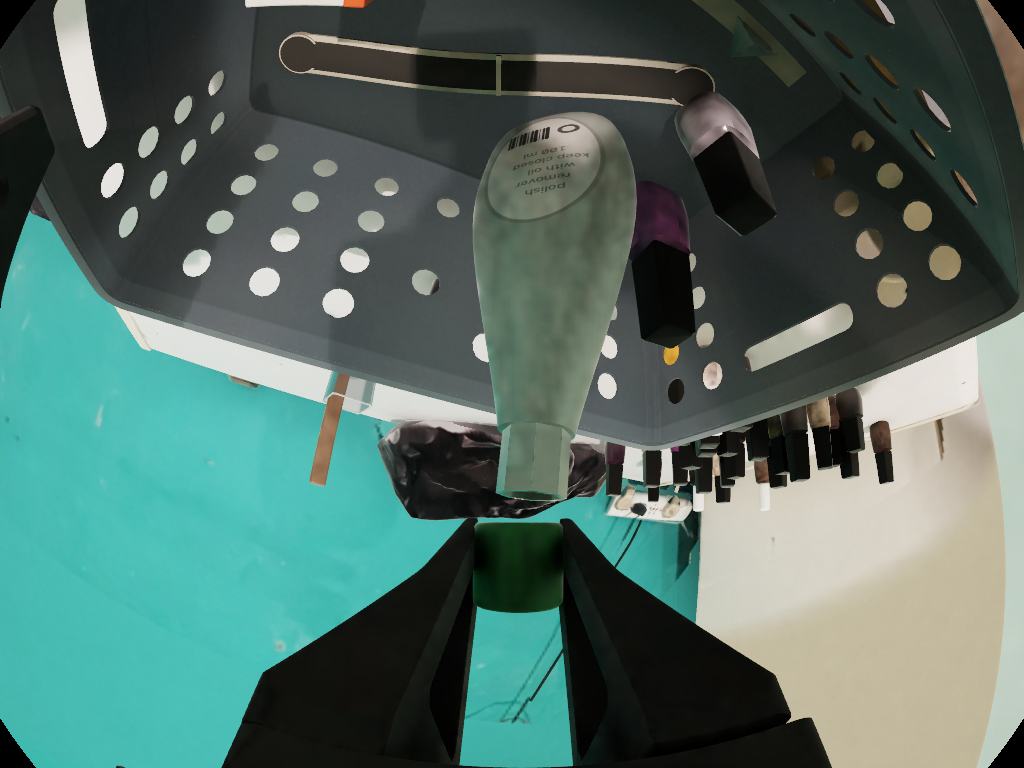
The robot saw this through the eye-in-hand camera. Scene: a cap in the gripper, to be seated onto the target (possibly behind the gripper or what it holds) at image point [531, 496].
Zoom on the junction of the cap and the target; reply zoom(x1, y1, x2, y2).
zoom(430, 460, 600, 630)
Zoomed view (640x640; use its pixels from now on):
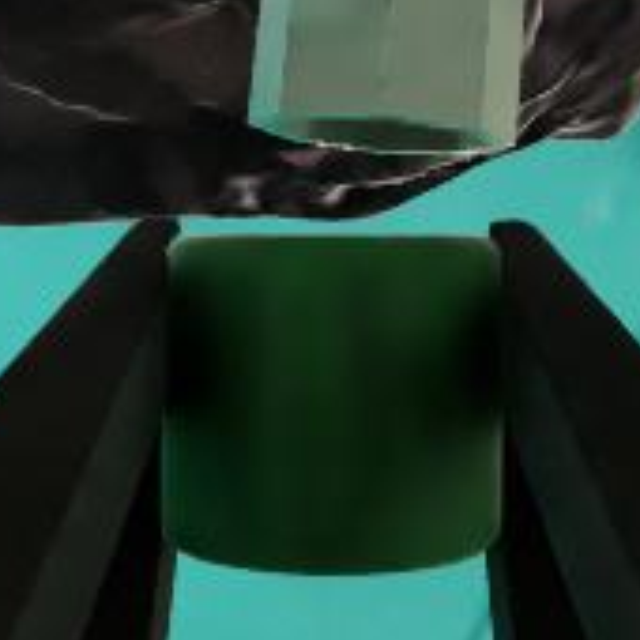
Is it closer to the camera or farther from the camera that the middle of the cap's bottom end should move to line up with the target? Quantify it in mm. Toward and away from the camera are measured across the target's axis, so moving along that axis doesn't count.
2.6 mm closer
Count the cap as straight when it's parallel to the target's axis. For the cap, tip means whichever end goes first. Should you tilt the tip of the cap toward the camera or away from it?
away
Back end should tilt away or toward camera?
toward
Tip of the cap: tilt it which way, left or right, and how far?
5° to the right
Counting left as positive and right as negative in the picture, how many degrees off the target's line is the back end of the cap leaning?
-5°
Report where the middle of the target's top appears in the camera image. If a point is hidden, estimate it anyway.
(381,136)
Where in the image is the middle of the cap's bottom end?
(333,234)
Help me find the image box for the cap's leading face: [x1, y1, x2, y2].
[166, 231, 500, 235]
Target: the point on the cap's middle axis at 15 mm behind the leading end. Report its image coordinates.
(331,450)
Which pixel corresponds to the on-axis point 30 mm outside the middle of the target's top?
(338,576)
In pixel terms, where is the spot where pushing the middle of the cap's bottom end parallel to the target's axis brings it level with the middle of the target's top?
(342,137)
